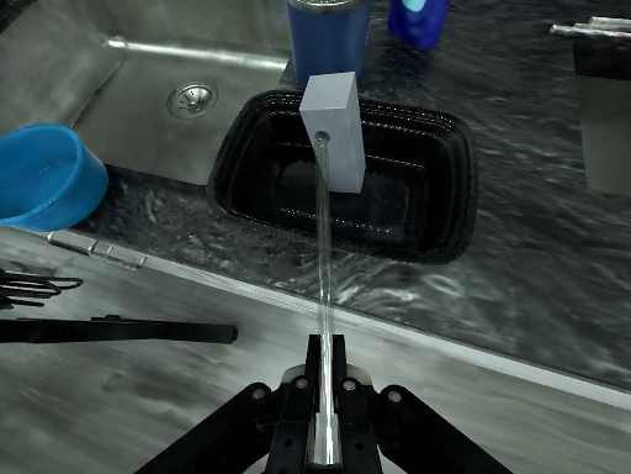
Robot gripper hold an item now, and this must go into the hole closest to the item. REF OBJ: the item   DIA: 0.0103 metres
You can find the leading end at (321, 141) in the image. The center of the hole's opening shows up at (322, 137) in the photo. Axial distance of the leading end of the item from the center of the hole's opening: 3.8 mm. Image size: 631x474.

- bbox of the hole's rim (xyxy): [314, 131, 330, 143]
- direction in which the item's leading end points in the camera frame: [-0.02, -0.96, 0.29]
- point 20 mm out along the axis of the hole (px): (316, 157)
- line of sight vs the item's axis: 52°
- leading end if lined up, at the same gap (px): (321, 141)
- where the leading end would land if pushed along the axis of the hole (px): (322, 137)
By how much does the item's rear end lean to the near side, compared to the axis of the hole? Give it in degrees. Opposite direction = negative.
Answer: -1
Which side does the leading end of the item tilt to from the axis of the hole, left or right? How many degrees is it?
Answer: 14° left
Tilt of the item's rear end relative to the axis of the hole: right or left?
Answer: right
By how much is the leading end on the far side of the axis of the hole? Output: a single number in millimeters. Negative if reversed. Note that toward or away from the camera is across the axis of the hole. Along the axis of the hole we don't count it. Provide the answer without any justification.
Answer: 1
